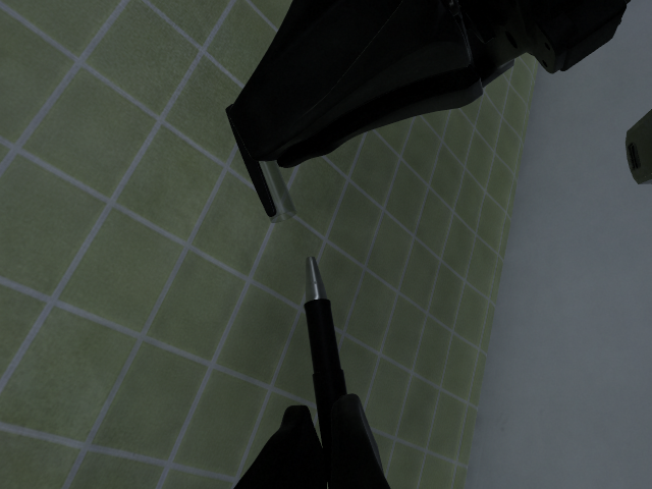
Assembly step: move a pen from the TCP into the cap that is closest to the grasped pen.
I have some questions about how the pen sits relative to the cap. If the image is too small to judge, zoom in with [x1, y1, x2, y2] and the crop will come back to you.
[200, 180, 420, 400]
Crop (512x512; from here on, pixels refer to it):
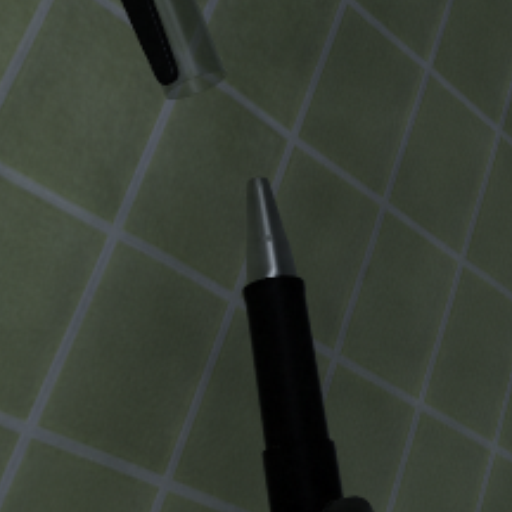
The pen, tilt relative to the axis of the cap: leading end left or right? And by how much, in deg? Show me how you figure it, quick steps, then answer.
Leading end at [257, 180]
30 mm back along its center line: [289, 393]
If it were straight, that would be at [338, 382]
The difference has a component of 48.8 px left
At about 7.56 px/mm, that's 48.8 / 7.56 = 6.5 mm
Its tail end leans asin(6.5 / 30) = 13° that way, so its leading end points right
Final answer: 13° right
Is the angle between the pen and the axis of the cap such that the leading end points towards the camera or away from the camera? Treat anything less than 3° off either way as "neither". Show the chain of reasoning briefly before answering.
If it were straight, the pen would be seen about 82° from end-on
It's seen about 68° from end-on
Its tail end leans 82 - 68 = 14° towards the camera, so its leading end points away from the camera
Final answer: Away
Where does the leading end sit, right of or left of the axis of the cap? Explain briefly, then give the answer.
Leading end at [257, 180], cap at [196, 85]
Gap along the axis ≈ 17.2 mm
Pushed straight in, it lands at [213, 70]
Its miss has a component of 21.2 px right
Scale that way ≈ 6.88 px/mm
Offset = 21.2 / 6.88 = 3.1 mm
Final answer: Right
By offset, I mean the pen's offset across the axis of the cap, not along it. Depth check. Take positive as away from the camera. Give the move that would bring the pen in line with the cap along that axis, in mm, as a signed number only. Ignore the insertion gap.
+4.6
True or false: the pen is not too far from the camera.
True
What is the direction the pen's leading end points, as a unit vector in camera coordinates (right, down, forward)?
[-0.15, -0.91, 0.39]
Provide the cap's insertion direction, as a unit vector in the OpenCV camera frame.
[-0.37, -0.91, 0.16]
